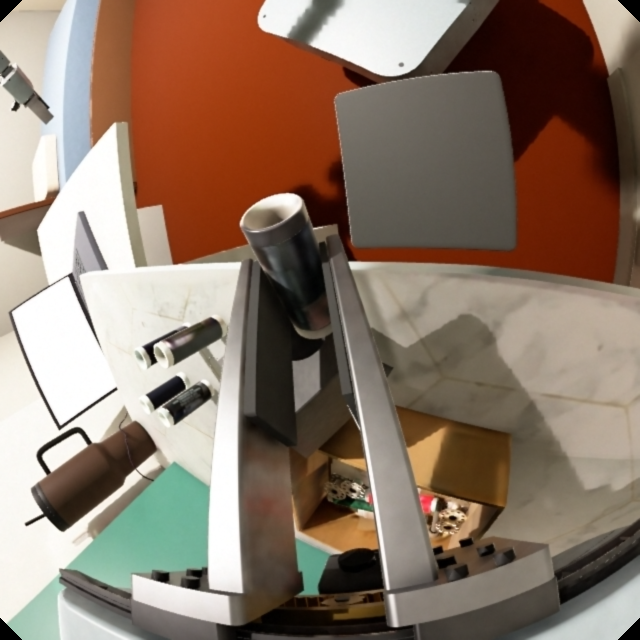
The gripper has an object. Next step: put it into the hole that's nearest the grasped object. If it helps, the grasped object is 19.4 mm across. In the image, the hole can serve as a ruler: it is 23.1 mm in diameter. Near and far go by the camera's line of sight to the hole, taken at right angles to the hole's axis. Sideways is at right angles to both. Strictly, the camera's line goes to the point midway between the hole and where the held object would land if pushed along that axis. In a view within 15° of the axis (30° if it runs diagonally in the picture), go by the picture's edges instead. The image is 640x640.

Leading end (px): (317, 319)
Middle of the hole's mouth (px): (299, 337)
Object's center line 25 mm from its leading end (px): (298, 275)
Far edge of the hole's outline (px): (291, 319)
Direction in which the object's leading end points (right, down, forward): [0.25, 0.59, 0.77]
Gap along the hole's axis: 9.3 mm
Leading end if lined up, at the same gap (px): (292, 324)
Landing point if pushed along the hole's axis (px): (323, 332)
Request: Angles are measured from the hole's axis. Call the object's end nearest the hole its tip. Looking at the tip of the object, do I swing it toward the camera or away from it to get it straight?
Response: Toward
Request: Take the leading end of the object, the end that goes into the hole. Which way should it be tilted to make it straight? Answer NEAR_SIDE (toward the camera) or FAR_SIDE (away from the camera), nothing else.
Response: NEAR_SIDE
